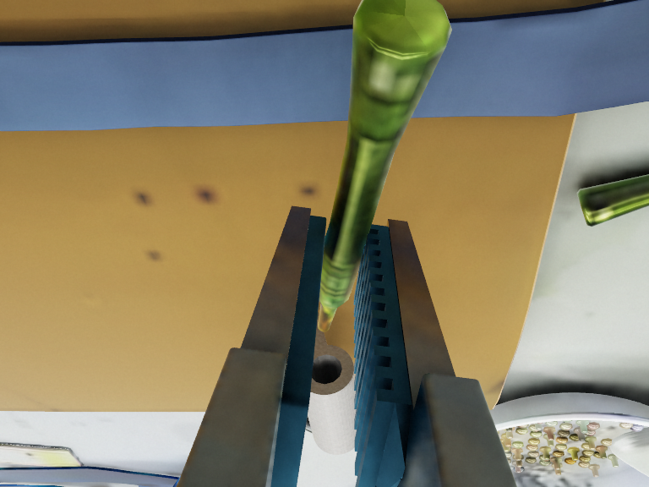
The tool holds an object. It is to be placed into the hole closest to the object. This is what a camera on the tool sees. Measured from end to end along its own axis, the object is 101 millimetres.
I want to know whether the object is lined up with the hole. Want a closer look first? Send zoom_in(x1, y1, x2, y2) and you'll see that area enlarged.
zoom_in(230, 240, 410, 420)
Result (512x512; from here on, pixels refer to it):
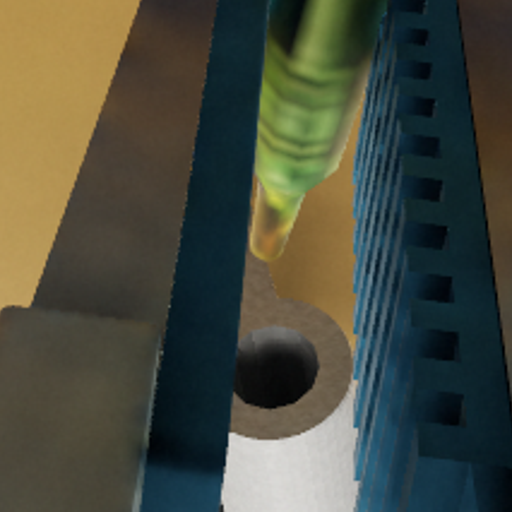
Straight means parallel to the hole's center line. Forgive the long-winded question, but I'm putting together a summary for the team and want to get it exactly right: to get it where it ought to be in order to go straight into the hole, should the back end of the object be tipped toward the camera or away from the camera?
Away
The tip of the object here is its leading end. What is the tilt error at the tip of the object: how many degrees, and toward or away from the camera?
17.5° away from the camera
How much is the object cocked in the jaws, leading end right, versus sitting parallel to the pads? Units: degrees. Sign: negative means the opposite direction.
-0.4
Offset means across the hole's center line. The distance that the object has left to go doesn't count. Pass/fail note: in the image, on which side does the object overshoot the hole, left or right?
Right
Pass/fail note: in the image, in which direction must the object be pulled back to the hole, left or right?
Left
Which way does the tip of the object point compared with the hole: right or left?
Left
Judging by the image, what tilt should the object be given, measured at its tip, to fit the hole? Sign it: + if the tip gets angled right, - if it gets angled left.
7.8°
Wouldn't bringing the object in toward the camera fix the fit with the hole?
Yes
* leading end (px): [267, 244]
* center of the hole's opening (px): [272, 366]
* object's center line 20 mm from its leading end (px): [288, 163]
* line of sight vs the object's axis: 19.3 deg
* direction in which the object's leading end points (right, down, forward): [-0.08, 0.45, 0.89]
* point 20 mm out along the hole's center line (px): [249, 247]
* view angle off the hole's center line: 30.9 deg
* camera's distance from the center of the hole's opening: 16.3 cm
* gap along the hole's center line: 14.3 mm
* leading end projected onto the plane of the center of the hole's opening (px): [282, 328]
